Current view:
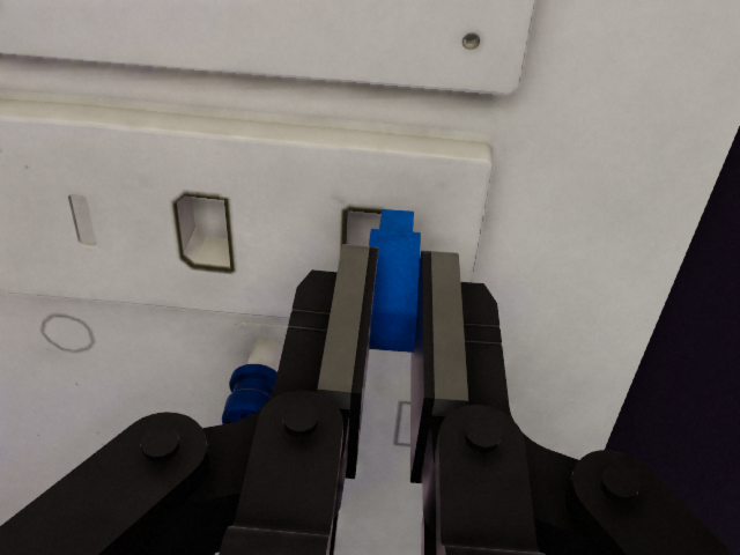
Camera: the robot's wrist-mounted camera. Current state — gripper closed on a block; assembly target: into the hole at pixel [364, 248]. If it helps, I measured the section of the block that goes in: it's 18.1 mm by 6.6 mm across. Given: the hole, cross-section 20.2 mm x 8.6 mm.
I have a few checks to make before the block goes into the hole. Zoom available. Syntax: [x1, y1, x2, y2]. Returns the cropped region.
[190, 20, 500, 330]
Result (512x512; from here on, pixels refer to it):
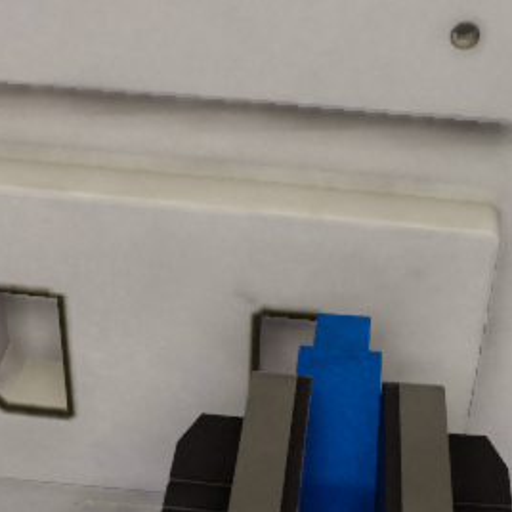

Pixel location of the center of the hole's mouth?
[288, 378]

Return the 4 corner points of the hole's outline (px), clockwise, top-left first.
[259, 316], [324, 321], [315, 436], [255, 431]

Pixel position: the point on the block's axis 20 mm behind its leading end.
[334, 481]

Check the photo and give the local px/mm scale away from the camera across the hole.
5.7

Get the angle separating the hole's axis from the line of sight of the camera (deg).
38 degrees

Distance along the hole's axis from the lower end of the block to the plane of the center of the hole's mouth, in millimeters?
12.8 mm

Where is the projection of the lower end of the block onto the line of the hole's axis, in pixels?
[281, 439]

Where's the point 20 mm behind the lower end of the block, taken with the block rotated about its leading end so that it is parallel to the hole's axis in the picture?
[334, 481]

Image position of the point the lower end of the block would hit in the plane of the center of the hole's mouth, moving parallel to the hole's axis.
[346, 313]

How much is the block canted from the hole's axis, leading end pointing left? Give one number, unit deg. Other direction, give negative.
0

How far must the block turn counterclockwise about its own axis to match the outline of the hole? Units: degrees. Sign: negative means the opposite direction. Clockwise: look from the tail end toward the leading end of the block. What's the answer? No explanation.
-3

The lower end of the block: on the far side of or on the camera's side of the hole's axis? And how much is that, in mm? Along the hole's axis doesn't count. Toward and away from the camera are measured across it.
camera's side, 12.0 mm

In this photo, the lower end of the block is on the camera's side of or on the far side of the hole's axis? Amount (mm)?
camera's side, 12.0 mm
